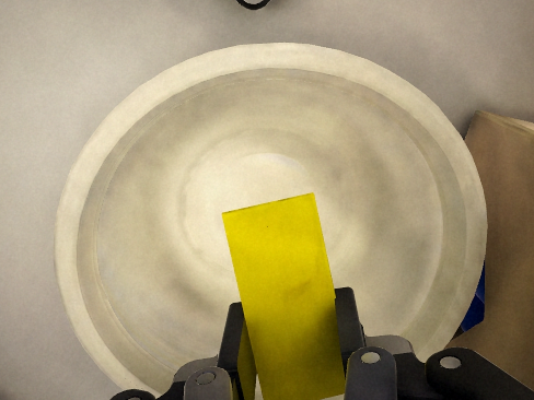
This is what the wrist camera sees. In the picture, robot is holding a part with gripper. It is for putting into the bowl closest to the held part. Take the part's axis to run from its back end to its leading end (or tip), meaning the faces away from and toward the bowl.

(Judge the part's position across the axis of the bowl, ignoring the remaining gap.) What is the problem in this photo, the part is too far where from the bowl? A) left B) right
B
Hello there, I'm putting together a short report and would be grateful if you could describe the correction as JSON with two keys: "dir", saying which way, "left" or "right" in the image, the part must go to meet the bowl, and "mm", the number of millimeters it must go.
{"dir": "left", "mm": 1.2}
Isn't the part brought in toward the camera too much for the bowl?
Yes
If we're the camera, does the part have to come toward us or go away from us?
away from us
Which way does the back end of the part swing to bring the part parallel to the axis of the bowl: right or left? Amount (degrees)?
0.9° left
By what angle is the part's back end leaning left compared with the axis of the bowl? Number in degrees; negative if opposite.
-0.9
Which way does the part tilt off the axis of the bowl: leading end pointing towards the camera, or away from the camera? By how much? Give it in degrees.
5.4° towards
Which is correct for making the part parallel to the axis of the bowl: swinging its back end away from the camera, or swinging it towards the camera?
Towards
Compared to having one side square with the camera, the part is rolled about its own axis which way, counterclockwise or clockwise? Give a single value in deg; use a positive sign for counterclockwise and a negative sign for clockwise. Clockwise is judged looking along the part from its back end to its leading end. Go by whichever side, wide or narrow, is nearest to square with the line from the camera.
-2.7
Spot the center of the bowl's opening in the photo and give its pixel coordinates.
[276, 265]
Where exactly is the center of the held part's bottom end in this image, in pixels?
[283, 280]
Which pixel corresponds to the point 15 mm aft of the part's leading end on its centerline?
[290, 307]
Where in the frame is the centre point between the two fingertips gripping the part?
[295, 320]
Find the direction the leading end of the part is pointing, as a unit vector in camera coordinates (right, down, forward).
[-0.13, -0.42, 0.90]
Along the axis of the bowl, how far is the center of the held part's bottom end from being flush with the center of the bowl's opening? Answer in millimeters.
12.9 mm
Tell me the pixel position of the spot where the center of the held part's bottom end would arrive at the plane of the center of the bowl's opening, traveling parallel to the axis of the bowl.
[279, 262]
